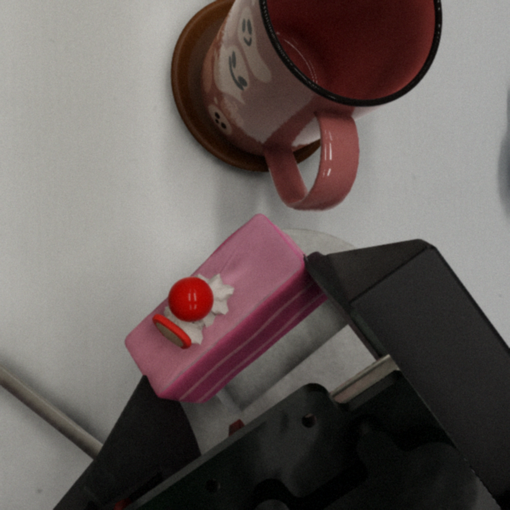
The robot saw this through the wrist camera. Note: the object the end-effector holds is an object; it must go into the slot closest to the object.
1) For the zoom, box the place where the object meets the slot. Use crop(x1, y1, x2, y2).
crop(100, 180, 410, 490)
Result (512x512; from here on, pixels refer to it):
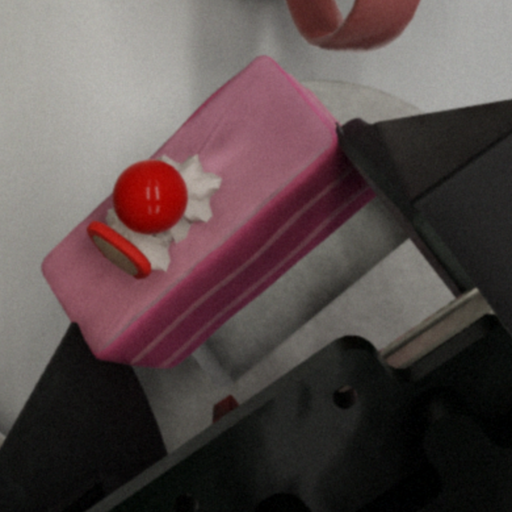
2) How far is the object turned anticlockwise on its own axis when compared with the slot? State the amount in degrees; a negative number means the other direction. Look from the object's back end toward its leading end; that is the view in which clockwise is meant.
-2
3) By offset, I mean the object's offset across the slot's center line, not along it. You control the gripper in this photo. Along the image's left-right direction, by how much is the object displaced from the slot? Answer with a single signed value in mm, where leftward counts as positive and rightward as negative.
-2 mm
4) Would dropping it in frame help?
No
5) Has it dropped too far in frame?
Yes
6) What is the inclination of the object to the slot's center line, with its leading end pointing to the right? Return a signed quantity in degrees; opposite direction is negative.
4
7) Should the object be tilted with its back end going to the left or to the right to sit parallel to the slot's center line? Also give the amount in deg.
Right, 4°
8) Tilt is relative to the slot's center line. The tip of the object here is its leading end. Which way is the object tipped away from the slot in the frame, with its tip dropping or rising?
rising
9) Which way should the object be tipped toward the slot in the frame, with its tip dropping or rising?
dropping
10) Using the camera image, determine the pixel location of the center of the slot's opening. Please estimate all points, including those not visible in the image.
(286,271)
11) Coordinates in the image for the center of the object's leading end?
(242,235)
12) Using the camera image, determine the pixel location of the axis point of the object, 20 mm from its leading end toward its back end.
(204,223)
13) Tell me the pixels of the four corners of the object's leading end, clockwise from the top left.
(112,286), (315,97), (391,182), (172,379)
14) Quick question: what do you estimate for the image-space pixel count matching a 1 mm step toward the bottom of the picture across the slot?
3.5
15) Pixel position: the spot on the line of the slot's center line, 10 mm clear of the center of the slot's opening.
(275,262)
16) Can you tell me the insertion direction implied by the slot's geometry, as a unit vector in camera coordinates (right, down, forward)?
[0.32, 0.40, 0.86]
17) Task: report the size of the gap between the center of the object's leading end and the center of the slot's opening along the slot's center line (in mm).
42 mm
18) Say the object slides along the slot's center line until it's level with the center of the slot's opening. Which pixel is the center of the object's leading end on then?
(293,280)
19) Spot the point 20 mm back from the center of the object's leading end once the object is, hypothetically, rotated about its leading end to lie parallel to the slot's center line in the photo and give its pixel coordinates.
(210,208)
